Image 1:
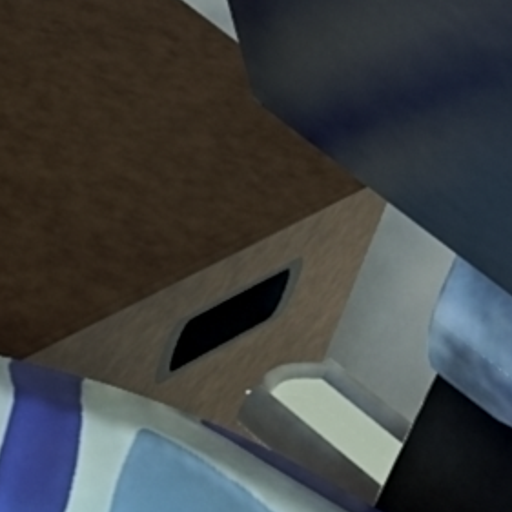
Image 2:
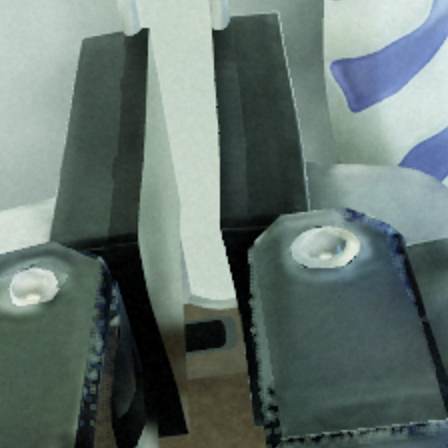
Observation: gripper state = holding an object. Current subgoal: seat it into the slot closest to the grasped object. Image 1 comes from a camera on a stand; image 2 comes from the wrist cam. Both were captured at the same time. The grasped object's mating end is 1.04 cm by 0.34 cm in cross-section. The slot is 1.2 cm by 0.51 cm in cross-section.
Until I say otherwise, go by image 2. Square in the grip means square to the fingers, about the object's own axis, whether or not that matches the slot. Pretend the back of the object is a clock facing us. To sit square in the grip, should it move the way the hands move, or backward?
It should move backward, 10°.

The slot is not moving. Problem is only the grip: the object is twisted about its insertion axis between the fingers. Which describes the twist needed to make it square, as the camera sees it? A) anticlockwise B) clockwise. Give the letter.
A

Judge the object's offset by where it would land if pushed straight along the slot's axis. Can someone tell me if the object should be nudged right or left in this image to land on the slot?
It should be nudged left.

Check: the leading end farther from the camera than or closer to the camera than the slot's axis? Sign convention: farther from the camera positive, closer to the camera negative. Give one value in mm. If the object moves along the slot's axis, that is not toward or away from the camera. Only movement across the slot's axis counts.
-4

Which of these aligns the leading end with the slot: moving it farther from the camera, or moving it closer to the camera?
farther

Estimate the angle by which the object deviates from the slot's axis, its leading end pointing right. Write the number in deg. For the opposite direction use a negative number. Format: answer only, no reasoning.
-1

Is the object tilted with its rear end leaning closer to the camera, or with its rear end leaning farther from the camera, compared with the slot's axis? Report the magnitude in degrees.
0°

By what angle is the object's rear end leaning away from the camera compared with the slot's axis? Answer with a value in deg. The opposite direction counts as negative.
0

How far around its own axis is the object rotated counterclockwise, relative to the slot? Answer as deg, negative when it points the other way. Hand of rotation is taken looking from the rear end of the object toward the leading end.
-11
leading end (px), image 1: (269, 376)
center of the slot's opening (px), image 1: (231, 318)
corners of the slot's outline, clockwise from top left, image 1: (183, 322), (295, 263), (275, 315), (164, 376)
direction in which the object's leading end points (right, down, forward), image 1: [-0.75, -0.60, 0.27]
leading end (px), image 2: (221, 304)
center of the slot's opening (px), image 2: (176, 339)
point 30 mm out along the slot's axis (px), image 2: (133, 131)
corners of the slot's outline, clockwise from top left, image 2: (127, 332), (224, 318), (227, 346), (127, 360)
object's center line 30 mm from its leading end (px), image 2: (185, 79)
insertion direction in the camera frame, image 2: [0.15, 0.82, 0.55]
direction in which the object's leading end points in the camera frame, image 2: [0.13, 0.82, 0.55]
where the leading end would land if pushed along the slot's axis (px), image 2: (230, 354)
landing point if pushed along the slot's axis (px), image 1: (185, 308)
